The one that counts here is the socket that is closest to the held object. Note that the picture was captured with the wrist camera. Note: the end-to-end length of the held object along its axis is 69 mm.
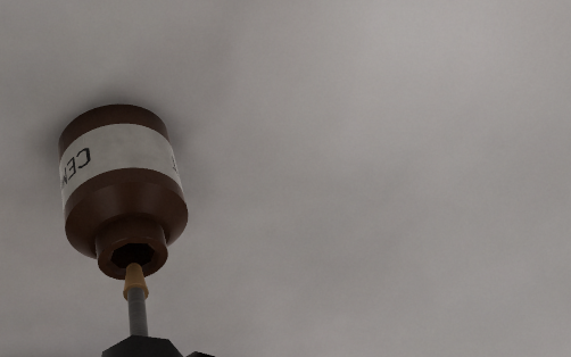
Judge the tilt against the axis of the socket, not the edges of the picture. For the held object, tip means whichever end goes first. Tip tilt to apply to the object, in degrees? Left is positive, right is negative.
+3°

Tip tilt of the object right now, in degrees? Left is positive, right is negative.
-3°

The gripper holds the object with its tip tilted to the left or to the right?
The tip is tilted to the right.

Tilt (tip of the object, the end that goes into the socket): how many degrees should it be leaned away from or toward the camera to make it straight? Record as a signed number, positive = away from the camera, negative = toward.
-18°

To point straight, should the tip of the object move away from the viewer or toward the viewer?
toward

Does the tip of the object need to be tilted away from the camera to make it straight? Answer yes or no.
no
